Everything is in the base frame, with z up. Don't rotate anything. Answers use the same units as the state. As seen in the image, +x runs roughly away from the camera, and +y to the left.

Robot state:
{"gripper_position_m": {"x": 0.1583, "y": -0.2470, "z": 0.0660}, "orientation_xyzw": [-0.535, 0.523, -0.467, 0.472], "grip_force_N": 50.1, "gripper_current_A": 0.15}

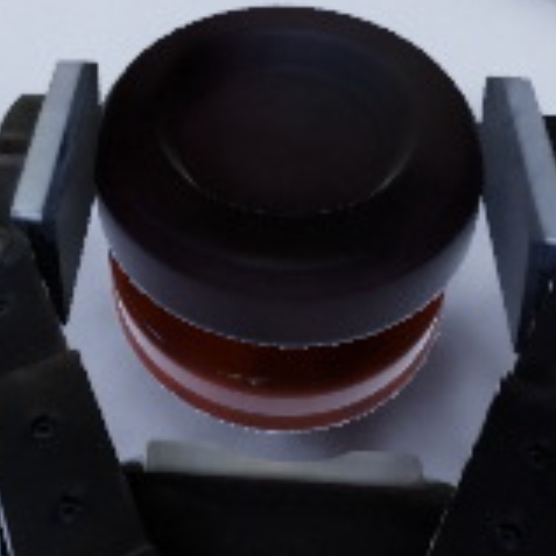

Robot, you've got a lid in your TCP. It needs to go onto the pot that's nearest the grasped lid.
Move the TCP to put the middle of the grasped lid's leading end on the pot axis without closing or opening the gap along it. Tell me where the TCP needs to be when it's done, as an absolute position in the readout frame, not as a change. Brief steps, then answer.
Now at {"x": 0.1583, "y": -0.2470, "z": 0.0660}
Move by {"x": 0.0069, "y": 0.0010, "z": 0.0000}
x: 0.1583 + 0.0069 = 0.1652
y: -0.2470 + 0.0010 = -0.2460
z: 0.0660 + 0.0000 = 0.0660
=> {"x": 0.1652, "y": -0.2460, "z": 0.0660}
